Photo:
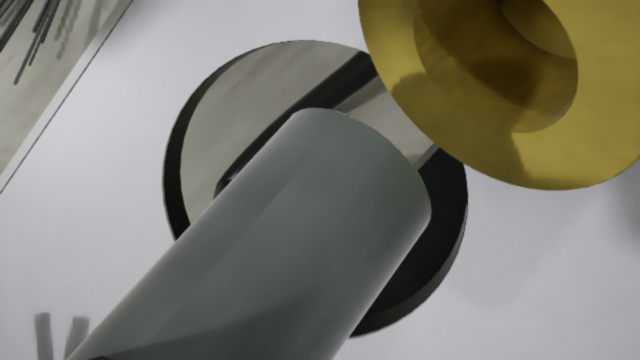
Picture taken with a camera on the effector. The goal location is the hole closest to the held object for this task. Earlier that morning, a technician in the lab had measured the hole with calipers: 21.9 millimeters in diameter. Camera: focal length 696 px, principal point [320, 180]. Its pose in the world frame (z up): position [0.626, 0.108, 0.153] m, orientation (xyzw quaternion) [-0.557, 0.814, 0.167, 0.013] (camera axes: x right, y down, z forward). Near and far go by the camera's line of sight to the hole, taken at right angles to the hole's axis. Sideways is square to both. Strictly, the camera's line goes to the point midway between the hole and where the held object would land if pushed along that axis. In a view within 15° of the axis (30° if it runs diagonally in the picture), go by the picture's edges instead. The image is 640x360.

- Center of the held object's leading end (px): [356, 173]
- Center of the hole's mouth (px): [489, 56]
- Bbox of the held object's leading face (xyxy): [286, 106, 432, 234]
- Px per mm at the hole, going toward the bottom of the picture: 8.5
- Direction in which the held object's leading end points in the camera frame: [0.57, -0.68, 0.46]
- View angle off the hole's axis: 46°
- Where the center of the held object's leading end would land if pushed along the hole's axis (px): [436, 98]
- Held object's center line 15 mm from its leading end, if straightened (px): [272, 253]
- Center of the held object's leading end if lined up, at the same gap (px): [403, 138]

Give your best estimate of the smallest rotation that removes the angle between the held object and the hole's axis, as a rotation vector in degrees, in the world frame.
[-2, 4, -5]

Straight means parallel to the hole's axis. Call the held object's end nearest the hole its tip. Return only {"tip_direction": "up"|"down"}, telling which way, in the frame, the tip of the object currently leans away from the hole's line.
{"tip_direction": "up"}

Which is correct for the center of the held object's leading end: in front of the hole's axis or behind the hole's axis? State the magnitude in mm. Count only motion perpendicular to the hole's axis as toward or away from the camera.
Behind, 12.4 mm

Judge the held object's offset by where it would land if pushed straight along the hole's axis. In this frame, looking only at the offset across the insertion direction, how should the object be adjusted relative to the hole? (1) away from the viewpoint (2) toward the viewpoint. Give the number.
2

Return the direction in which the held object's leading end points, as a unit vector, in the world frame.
[0.33, -0.60, -0.73]

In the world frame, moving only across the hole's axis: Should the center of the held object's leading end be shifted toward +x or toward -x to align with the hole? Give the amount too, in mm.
+x, 3.4 mm
